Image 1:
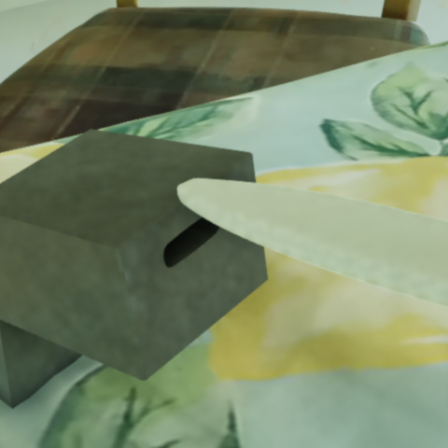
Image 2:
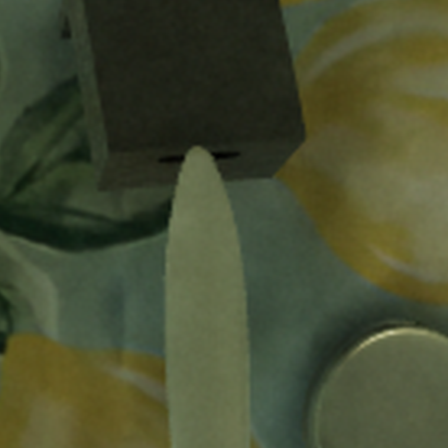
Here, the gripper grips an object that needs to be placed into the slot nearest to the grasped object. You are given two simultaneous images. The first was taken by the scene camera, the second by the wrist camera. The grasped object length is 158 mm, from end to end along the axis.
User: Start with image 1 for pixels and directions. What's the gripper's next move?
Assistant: Tilt the object's tail end 4 degrees toward the top of the picture and 4 degrees further from the camera, pivoting on its leading end. Shift the object 6.7 mm toward the bottom of the picture and 7.2 mm further from the camera. Then guide it straight in.
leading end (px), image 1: (180, 187)
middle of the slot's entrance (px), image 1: (192, 238)
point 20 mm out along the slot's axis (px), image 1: (316, 269)
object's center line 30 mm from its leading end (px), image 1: (374, 244)
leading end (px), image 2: (197, 146)
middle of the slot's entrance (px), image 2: (198, 157)
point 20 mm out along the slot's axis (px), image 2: (217, 278)
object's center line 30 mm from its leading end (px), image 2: (207, 342)
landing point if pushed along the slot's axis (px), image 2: (196, 140)
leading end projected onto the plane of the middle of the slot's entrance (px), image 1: (174, 186)
